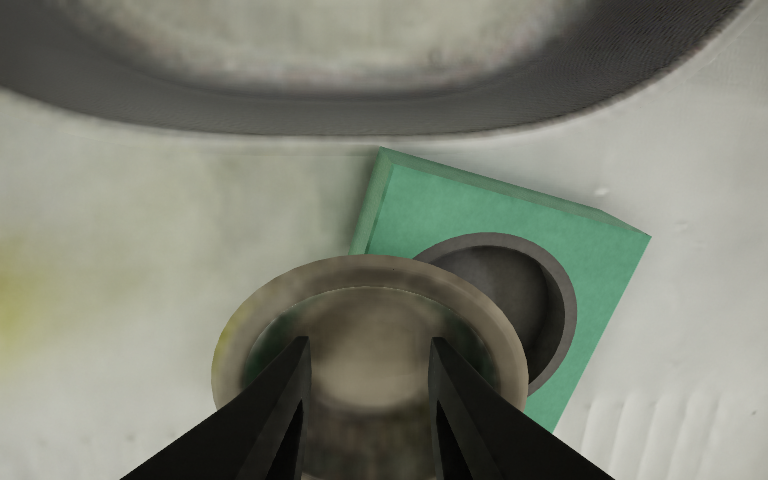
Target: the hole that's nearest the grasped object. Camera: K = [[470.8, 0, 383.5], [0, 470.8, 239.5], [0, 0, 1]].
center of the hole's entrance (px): (475, 332)
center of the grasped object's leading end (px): (371, 349)
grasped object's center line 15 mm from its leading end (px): (370, 390)
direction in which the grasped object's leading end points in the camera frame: [0.00, -0.41, 0.91]
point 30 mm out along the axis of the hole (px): (514, 400)
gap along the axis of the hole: 13.6 mm
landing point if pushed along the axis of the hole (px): (367, 321)
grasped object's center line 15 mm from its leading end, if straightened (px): (378, 386)
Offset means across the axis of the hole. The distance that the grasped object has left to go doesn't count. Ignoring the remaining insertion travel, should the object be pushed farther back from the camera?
Yes.
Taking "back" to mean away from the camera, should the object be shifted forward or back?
back
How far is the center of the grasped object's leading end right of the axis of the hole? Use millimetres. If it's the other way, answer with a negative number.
-27.9
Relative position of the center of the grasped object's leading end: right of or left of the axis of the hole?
left
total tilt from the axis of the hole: 7.9°
